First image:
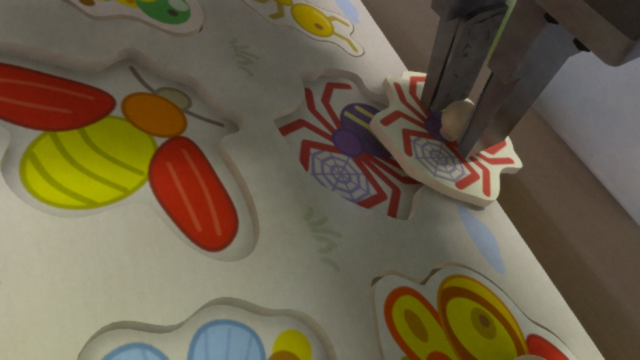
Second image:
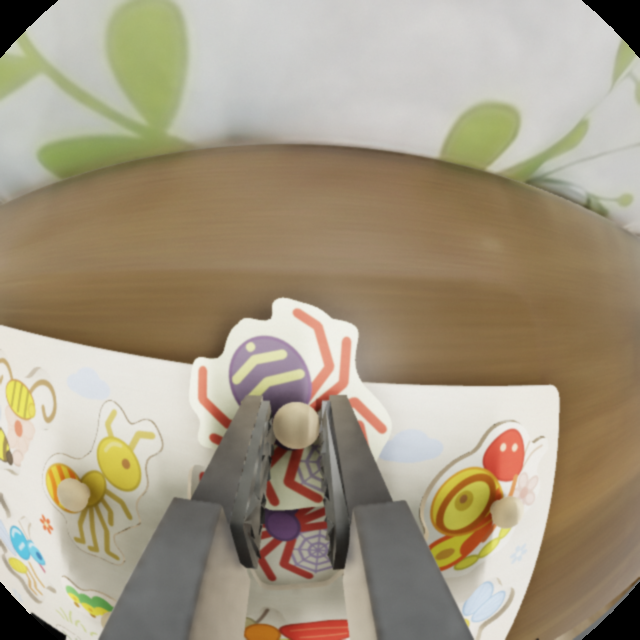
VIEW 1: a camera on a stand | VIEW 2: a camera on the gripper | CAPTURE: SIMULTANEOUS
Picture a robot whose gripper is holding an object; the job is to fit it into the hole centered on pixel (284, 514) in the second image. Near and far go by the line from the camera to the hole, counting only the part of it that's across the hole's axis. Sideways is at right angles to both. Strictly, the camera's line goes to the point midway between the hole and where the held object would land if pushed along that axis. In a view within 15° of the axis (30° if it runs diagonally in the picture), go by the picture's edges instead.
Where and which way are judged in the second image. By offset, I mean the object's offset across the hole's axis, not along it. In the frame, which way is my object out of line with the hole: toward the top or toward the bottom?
top
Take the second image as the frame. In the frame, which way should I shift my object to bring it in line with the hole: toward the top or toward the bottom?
bottom
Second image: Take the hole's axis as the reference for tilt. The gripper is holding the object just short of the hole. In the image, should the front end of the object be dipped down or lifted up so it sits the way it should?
down
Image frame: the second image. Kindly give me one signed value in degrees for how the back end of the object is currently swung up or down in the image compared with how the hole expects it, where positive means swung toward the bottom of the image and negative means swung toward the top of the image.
+3°
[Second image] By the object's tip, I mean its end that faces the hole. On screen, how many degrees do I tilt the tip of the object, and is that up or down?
3°, down
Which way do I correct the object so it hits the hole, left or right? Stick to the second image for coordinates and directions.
left
